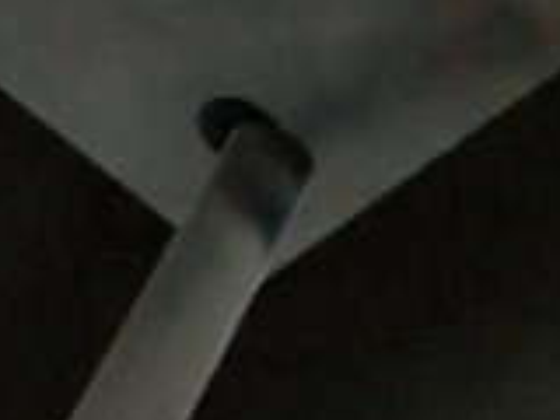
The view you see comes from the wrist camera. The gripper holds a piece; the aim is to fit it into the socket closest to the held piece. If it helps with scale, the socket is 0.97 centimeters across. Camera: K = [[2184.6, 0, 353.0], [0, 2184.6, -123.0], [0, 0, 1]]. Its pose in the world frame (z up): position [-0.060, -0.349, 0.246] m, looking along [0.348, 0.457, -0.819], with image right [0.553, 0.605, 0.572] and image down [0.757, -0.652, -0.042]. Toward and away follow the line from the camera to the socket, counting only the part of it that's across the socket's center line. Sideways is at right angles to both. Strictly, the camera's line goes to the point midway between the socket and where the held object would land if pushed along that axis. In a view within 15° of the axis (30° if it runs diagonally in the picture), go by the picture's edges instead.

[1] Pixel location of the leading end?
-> (281, 139)
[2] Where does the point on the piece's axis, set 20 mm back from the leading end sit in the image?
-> (194, 298)
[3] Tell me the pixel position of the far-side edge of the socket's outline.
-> (226, 160)
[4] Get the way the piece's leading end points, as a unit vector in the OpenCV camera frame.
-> [0.38, -0.66, 0.64]
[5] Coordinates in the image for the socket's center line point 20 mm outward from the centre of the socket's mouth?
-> (162, 275)
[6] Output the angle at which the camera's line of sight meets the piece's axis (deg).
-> 57°
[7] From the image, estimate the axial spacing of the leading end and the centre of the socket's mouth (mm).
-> 2.3 mm
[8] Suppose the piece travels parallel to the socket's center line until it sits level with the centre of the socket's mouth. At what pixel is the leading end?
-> (289, 124)
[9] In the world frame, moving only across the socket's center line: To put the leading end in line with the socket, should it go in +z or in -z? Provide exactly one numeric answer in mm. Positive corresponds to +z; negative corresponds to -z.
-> -5.6
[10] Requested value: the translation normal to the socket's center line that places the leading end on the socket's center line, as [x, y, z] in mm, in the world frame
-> [-0.6, -2.4, -5.6]
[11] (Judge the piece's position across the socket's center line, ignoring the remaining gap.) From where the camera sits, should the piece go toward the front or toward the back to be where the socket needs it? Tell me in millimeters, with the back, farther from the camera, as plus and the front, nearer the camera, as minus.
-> +4.8 mm
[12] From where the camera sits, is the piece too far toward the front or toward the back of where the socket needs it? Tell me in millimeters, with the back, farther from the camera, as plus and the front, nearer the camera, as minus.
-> -4.8 mm
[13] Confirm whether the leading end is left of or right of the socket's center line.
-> right
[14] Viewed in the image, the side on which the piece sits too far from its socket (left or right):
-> Right
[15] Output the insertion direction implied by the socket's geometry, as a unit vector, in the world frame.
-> [0.00, 0.92, -0.39]
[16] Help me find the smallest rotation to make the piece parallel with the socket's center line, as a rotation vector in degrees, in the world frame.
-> [-6, -1, -4]
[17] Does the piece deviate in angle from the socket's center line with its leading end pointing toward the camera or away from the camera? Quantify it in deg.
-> toward, 7°
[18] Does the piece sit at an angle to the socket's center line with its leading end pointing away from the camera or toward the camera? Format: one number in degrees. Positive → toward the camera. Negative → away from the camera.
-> 7
